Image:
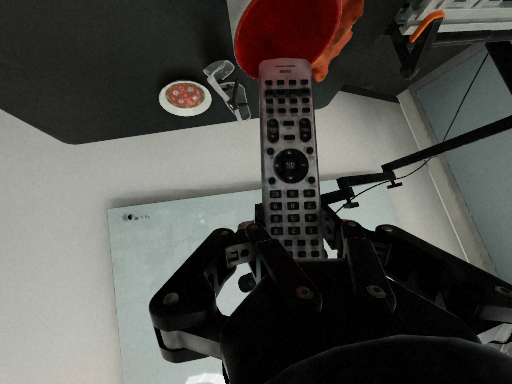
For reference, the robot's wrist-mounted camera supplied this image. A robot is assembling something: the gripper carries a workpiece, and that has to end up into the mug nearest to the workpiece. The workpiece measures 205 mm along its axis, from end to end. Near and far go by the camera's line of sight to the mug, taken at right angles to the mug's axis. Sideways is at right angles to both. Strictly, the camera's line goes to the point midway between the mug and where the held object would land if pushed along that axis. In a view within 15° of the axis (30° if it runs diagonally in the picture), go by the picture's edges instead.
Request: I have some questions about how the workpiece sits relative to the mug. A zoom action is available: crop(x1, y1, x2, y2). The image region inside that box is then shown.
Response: crop(140, 0, 440, 300)
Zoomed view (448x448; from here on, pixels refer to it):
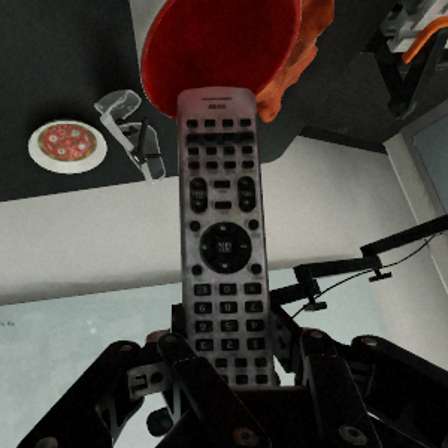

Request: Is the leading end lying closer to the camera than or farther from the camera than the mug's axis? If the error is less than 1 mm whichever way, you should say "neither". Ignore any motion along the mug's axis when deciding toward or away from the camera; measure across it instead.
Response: Farther

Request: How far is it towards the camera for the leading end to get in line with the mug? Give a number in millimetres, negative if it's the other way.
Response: +16.9

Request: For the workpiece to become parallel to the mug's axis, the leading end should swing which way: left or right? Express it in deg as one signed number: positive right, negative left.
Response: -12

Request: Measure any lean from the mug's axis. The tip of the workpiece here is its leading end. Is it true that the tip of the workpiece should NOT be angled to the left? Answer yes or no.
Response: no

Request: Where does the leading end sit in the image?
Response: x=213, y=93

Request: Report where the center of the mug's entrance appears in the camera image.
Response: x=218, y=61

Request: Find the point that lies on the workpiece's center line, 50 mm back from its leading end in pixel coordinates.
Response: x=217, y=168

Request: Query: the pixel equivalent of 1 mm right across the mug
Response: 1.9

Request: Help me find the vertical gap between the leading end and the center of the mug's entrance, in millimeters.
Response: 2.8 mm

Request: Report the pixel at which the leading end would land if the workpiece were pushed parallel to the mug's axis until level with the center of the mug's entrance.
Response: x=212, y=90

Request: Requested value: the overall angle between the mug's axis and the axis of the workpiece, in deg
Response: 12°
